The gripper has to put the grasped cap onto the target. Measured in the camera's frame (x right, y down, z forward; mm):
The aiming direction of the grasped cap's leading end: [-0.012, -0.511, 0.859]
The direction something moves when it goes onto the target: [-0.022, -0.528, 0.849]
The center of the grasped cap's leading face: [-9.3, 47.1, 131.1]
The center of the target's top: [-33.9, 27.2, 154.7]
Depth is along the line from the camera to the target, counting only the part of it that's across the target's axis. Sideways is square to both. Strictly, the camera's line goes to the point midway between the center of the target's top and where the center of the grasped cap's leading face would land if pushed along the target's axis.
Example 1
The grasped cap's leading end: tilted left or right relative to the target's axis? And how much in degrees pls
Right, 1°
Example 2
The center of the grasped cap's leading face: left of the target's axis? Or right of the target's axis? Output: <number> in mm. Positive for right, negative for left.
24.3
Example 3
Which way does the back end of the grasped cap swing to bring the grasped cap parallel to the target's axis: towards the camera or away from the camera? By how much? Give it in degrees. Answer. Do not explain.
Away, 1°
